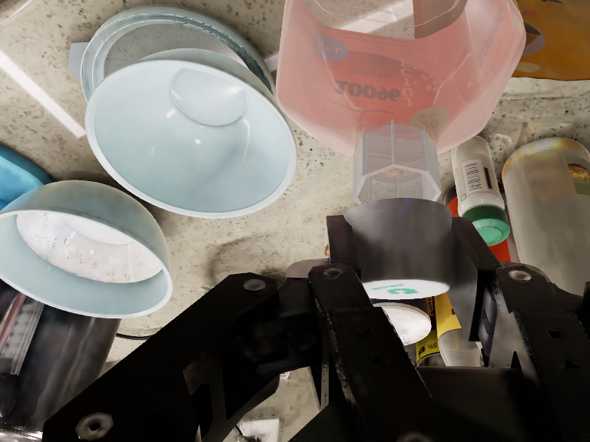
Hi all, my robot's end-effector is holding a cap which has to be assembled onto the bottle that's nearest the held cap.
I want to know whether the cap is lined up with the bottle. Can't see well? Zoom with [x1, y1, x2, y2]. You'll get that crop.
[270, 130, 500, 360]
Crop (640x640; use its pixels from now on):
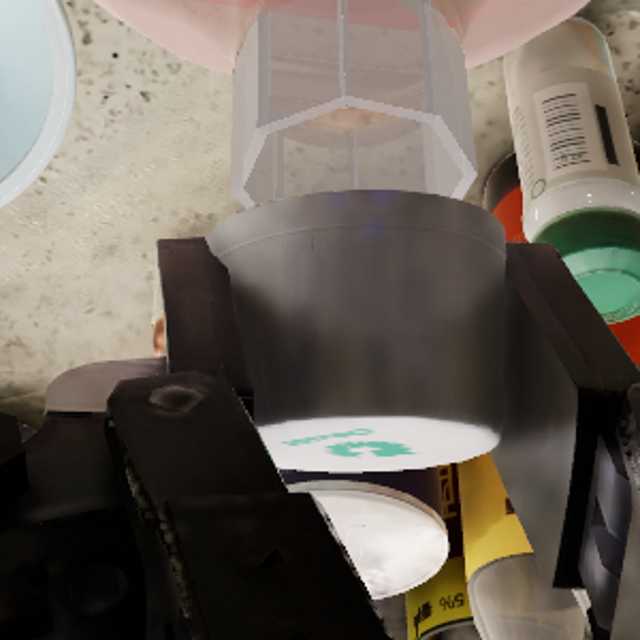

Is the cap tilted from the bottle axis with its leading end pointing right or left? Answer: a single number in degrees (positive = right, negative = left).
-0.3

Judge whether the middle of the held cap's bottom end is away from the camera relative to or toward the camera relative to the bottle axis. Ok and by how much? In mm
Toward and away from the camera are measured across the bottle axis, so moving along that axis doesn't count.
Away, 2.4 mm

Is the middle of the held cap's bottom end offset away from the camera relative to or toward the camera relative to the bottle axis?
Away

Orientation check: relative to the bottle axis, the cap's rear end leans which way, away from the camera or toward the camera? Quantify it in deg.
Away, 20.7°

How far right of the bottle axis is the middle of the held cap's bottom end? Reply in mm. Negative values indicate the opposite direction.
-0.2

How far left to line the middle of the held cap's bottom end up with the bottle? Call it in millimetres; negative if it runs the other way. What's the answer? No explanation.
-0.2

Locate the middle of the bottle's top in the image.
(351, 182)

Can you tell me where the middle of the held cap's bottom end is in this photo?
(351, 240)

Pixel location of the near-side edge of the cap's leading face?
(349, 187)

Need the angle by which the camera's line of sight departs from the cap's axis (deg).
70.9°

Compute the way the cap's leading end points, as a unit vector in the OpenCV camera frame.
[0.02, -0.95, 0.32]

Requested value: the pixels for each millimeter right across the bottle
9.0

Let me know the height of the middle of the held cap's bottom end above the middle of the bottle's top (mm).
6.6 mm

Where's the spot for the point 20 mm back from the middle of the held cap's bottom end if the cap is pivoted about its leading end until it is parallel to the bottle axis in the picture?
(357, 389)

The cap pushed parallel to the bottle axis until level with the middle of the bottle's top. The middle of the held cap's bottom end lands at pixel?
(350, 196)
